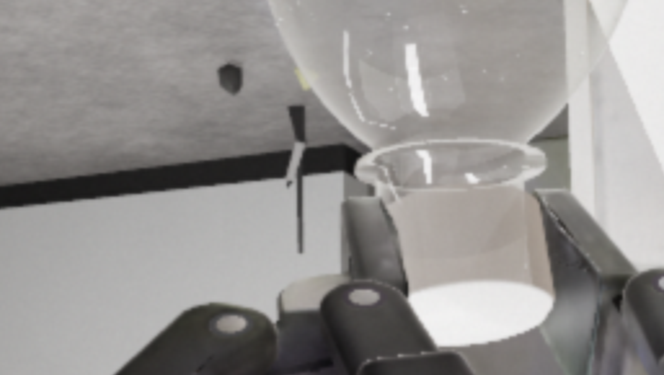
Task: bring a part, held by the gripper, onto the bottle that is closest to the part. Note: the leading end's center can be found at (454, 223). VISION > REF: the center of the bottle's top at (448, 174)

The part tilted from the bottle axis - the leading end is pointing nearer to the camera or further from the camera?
Further
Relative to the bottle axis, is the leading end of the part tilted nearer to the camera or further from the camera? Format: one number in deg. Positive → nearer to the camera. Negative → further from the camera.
-16
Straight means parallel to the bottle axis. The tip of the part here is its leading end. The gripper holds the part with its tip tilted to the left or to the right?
The tip is tilted to the left.
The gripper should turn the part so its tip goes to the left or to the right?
So the tip goes to the right.
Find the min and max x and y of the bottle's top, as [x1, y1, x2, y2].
[354, 151, 546, 193]
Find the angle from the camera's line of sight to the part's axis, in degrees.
64°
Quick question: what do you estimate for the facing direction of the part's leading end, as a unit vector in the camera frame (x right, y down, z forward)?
[-0.02, -0.91, 0.40]
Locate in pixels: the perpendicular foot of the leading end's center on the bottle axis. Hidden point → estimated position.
(449, 223)
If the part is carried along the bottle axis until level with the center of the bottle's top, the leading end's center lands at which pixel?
(453, 174)
